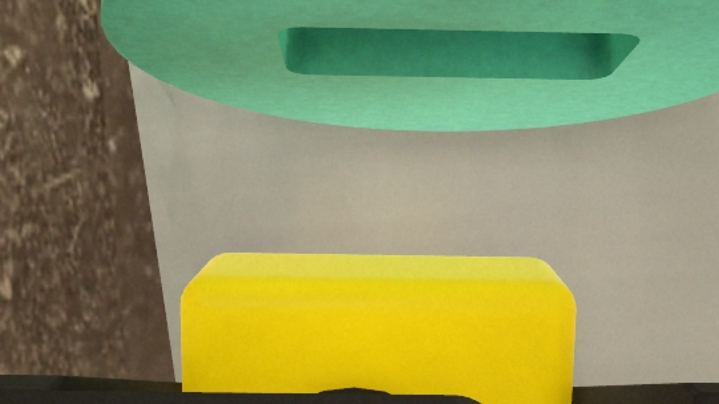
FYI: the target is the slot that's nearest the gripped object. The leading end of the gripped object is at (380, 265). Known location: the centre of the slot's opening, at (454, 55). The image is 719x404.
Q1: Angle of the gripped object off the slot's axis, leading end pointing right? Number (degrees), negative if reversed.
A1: 1
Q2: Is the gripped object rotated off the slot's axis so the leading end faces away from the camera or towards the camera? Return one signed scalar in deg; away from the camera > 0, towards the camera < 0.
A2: -17
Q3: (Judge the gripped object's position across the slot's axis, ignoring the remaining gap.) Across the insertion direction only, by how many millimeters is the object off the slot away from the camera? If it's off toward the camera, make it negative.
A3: -12.5 mm
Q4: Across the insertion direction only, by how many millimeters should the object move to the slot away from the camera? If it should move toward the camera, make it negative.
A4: +12.5 mm
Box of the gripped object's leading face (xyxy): [184, 249, 572, 284]
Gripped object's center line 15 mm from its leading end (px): (379, 345)
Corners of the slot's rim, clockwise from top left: (274, 26), (646, 34), (605, 80), (287, 74)
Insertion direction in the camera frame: [0.01, -0.99, 0.12]
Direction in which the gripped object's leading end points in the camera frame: [0.02, -0.99, -0.17]
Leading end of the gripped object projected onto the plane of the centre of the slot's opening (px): (382, 35)
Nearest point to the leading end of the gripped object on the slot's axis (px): (454, 271)
